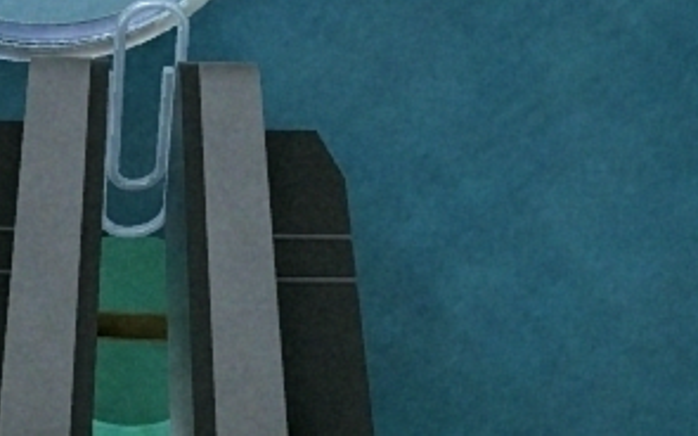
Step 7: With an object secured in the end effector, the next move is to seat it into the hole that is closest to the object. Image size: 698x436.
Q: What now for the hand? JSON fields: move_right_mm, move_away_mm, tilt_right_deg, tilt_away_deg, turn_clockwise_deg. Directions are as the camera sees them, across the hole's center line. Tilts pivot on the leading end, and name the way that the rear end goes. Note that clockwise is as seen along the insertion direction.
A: {"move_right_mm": 0.6, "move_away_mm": 5.2, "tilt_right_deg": 1, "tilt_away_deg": -14, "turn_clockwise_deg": 10}
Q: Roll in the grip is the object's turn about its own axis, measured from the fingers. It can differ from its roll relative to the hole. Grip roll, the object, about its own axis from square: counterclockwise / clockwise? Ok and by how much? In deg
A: Counterclockwise, 9°
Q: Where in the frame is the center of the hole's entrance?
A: (130, 326)
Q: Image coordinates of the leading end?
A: (132, 235)
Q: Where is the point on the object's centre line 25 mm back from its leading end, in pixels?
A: (146, 25)
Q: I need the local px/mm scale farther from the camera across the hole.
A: 8.5
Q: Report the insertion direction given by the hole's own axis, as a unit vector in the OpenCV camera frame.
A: [-0.07, 0.63, 0.77]
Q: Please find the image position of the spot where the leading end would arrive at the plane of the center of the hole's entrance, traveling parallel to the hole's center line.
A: (121, 371)
